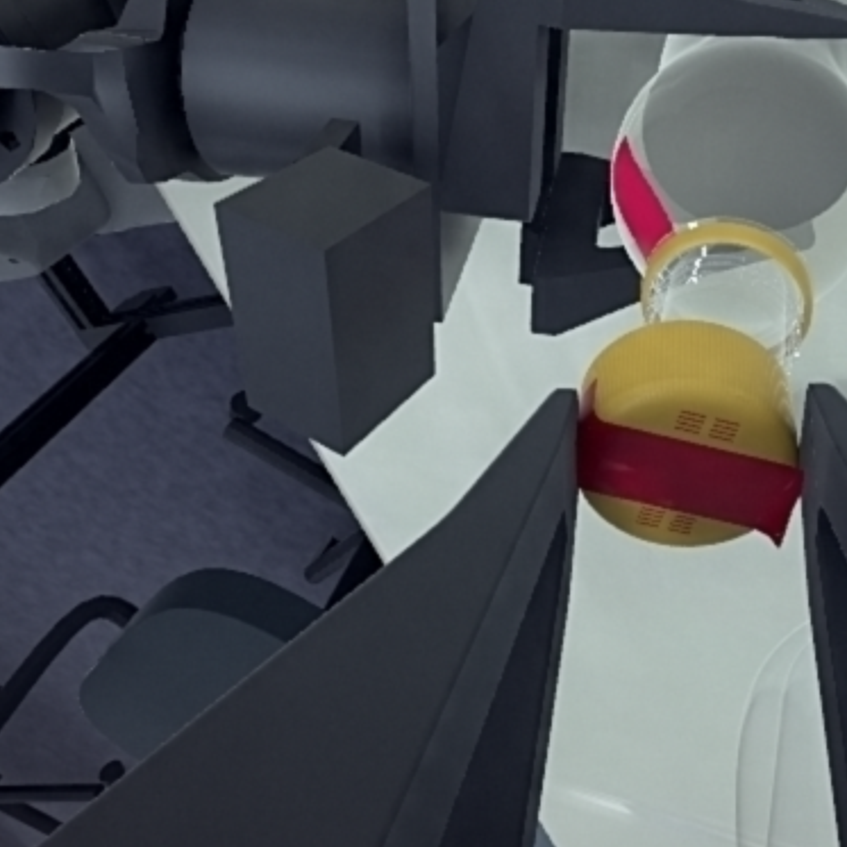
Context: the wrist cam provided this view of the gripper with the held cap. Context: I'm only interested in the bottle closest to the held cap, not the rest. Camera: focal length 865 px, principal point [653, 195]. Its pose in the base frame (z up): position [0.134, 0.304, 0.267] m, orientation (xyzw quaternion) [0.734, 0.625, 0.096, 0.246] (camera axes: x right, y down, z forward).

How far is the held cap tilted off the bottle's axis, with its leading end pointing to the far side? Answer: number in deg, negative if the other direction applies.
2
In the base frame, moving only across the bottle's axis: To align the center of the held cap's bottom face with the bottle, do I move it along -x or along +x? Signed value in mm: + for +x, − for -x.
9.0
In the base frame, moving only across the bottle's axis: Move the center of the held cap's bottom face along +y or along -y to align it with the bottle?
+y
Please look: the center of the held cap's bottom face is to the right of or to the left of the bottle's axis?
left
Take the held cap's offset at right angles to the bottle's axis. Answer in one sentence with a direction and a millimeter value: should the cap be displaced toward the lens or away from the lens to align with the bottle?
It should be displaced 8.3 mm away from the lens.
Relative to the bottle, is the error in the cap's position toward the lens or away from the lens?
Toward the lens
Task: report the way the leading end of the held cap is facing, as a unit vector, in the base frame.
[-0.02, -0.14, -0.99]
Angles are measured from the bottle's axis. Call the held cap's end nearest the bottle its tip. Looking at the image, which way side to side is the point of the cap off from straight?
Left
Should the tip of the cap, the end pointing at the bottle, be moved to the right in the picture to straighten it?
Yes
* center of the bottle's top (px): [719, 350]
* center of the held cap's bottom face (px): [685, 405]
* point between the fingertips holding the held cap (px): [689, 423]
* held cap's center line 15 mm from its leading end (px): [686, 487]
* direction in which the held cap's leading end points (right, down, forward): [0.02, -0.48, 0.88]
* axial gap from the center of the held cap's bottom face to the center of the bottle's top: 23.4 mm
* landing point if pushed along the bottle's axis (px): [704, 306]
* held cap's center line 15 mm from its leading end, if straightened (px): [668, 487]
